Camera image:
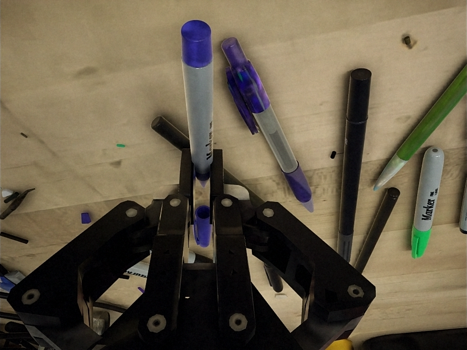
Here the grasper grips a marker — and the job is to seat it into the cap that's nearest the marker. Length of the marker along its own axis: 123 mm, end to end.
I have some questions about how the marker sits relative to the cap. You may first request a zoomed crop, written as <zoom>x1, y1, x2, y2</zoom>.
<zoom>160, 150, 260, 250</zoom>
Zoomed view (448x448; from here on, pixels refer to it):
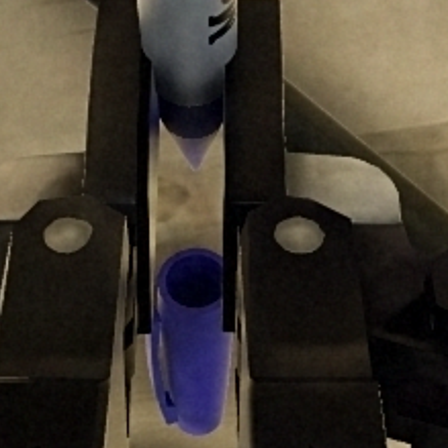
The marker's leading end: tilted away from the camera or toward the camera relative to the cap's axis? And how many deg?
away, 10 deg
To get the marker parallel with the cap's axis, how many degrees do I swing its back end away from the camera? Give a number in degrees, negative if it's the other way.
10
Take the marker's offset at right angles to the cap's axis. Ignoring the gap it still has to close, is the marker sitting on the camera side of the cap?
No
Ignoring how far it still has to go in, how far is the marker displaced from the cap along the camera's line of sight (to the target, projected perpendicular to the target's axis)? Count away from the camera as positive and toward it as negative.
+2 mm
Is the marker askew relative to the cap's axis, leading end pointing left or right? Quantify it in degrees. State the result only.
right, 1 deg
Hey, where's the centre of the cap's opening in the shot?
[195, 281]
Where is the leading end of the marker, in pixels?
[195, 168]
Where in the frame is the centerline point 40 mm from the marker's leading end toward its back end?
[189, 34]
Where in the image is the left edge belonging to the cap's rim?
[165, 282]
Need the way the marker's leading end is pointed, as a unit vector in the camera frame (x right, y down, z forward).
[-0.06, 0.42, 0.90]
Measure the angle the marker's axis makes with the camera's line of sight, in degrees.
23 deg
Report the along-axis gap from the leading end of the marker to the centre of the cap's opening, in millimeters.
29 mm
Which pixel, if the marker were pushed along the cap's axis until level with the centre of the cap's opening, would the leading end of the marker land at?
[197, 270]
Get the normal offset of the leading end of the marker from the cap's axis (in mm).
2 mm
